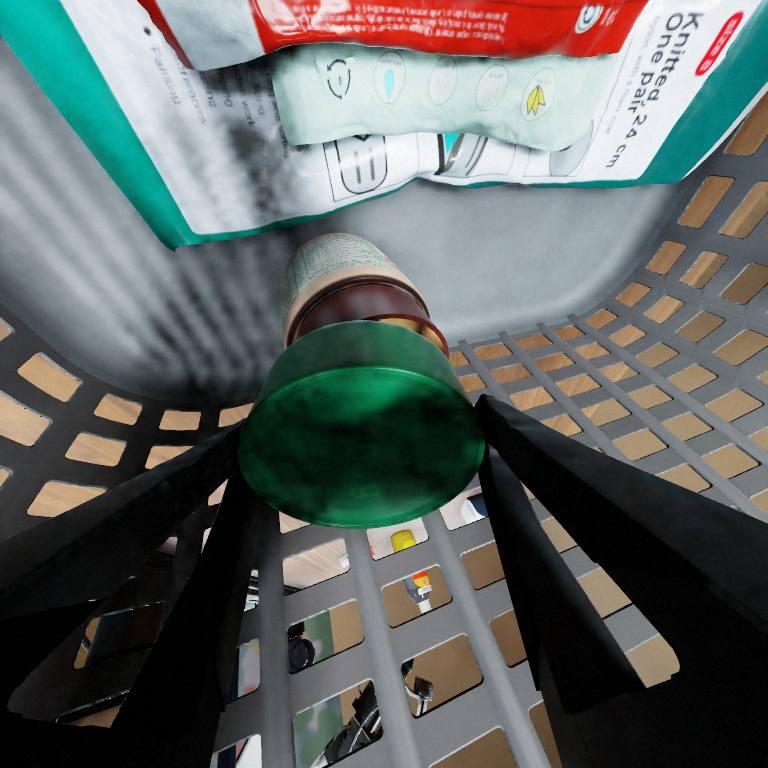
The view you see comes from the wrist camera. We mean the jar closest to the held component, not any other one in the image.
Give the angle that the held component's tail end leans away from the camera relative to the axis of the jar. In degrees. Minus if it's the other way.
-13
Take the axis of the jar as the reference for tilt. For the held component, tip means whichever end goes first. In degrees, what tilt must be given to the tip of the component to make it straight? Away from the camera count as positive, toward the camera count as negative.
-13°
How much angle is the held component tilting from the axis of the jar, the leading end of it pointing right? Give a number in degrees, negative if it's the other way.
11
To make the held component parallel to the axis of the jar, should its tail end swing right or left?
Right
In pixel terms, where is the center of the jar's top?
x=379, y=382
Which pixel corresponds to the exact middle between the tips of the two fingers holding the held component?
x=366, y=422
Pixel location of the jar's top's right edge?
x=449, y=354
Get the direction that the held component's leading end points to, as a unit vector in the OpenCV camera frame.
[-0.08, -0.57, 0.82]
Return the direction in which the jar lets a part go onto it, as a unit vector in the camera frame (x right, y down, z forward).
[-0.31, -0.68, 0.67]
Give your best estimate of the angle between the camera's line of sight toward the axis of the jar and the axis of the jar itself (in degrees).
47°
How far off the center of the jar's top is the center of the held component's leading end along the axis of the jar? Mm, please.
12 mm
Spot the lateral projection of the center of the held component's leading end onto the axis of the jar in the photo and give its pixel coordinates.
x=389, y=405
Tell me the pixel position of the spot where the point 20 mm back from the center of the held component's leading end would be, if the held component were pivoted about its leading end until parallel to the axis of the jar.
x=382, y=461
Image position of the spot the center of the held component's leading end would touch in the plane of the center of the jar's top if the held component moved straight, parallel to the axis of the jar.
x=356, y=388
